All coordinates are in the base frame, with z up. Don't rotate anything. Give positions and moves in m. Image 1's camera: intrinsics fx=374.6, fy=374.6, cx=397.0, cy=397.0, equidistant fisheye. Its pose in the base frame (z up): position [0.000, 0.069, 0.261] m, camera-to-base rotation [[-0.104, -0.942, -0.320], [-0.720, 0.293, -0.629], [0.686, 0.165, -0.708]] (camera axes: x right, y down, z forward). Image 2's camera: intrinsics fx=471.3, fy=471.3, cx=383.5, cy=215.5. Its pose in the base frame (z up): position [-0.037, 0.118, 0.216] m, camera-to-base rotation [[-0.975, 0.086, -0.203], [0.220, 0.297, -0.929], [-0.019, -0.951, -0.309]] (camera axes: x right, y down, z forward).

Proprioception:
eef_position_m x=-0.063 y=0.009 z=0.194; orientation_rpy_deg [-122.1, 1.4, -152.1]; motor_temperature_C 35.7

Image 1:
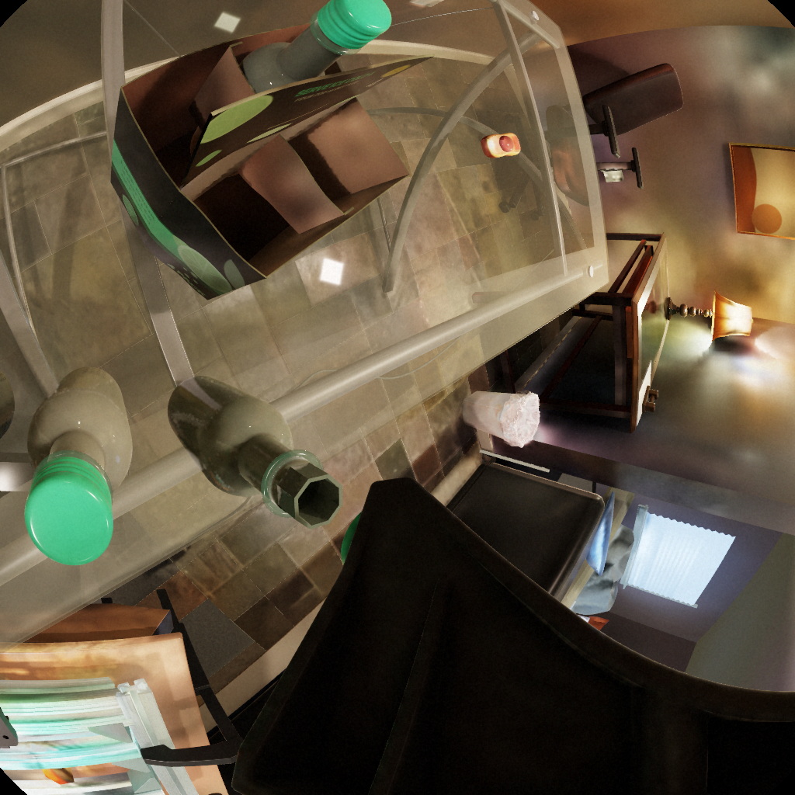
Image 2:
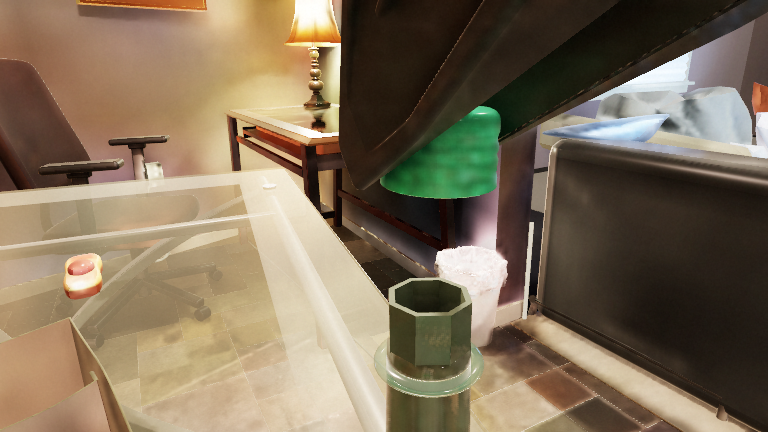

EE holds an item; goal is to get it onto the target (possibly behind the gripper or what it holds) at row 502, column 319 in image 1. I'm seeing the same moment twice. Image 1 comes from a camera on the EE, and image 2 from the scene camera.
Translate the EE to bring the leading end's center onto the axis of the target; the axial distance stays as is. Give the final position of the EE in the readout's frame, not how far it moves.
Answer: x=-0.061 y=0.011 z=0.194

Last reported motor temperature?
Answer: 35.7 C
